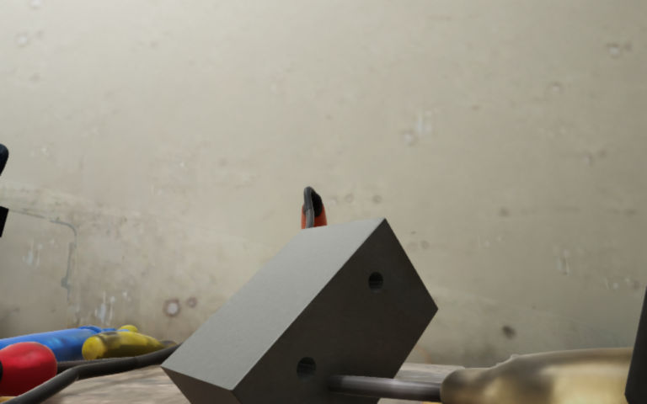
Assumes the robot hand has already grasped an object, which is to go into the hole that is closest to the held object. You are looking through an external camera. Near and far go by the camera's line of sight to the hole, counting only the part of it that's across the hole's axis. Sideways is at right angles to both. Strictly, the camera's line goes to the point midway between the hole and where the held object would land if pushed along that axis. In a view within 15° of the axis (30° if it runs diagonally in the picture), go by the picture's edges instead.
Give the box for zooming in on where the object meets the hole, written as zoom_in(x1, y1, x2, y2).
zoom_in(260, 254, 410, 404)
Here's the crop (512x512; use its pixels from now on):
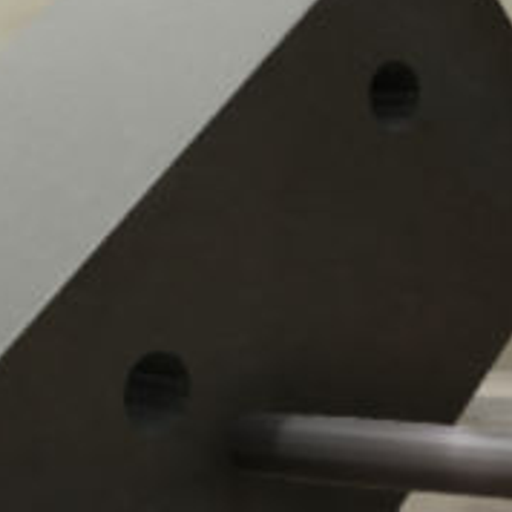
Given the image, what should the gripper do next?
Swing the object's rear end 6 deg toward the bottom of the picture and 3 deg toward the viewer, pivoting on its leading end. Move the object 2 mm toward the top of the picture and 9 mm toward the viewer. Then guide it straight in.
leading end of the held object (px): (240, 442)
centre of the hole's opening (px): (157, 391)
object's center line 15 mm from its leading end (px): (381, 454)
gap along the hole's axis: 1 mm
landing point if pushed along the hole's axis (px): (233, 441)
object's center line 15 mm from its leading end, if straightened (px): (372, 474)
